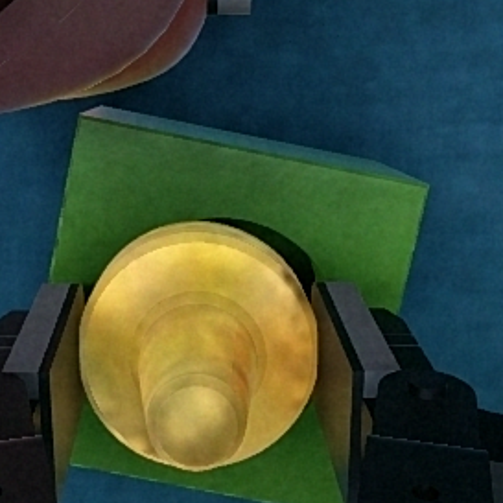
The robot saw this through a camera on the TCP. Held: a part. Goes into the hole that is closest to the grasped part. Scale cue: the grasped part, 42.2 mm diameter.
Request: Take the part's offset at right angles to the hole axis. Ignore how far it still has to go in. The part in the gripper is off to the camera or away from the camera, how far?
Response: To the camera, 1.2 mm.

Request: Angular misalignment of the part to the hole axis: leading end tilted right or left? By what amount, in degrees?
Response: 1 degree right

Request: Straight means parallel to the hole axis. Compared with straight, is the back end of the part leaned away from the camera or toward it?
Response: Toward the camera

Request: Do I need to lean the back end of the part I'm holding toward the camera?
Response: No.

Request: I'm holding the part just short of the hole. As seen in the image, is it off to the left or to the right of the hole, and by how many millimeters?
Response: To the left, 4.4 mm

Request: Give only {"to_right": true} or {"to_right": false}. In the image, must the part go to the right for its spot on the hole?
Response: {"to_right": true}
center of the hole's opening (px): (221, 333)
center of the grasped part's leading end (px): (197, 332)
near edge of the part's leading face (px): (185, 220)
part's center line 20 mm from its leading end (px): (198, 361)
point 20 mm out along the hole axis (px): (227, 369)
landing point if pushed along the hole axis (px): (197, 329)
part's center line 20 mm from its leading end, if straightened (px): (200, 367)
